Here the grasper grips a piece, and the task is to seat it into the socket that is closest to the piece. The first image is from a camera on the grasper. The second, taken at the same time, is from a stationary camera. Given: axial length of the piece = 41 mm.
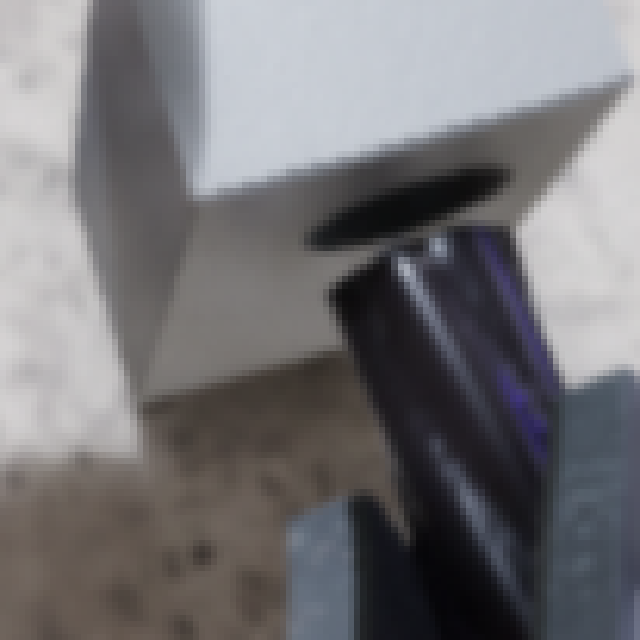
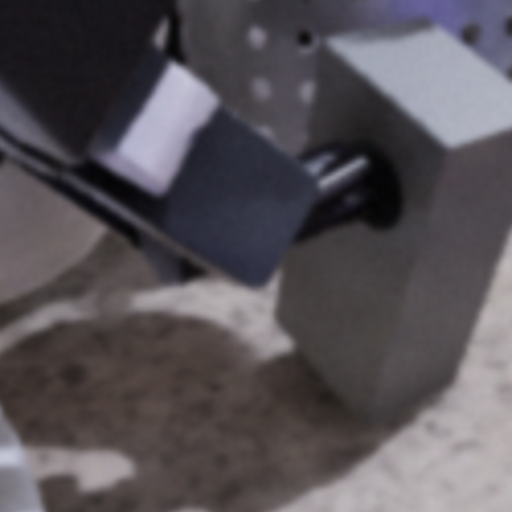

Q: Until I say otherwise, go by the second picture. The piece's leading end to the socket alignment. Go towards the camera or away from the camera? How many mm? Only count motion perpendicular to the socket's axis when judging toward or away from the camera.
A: 1 mm away
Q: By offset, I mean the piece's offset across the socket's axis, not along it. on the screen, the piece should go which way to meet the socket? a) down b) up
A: a
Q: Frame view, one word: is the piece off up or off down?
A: up
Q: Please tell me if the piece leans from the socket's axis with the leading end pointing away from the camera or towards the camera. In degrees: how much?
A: 0°
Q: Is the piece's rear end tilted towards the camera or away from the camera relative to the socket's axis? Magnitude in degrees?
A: 0°
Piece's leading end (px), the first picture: (416,253)
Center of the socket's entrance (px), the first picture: (408,210)
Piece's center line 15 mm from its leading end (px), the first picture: (474,420)
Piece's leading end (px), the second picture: (350,180)
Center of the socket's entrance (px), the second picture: (370,185)
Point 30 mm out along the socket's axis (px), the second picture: (234,232)
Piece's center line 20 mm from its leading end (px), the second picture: (259,210)
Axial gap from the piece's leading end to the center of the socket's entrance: 4 mm
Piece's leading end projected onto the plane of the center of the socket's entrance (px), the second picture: (368,174)
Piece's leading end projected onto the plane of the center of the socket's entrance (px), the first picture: (400,206)
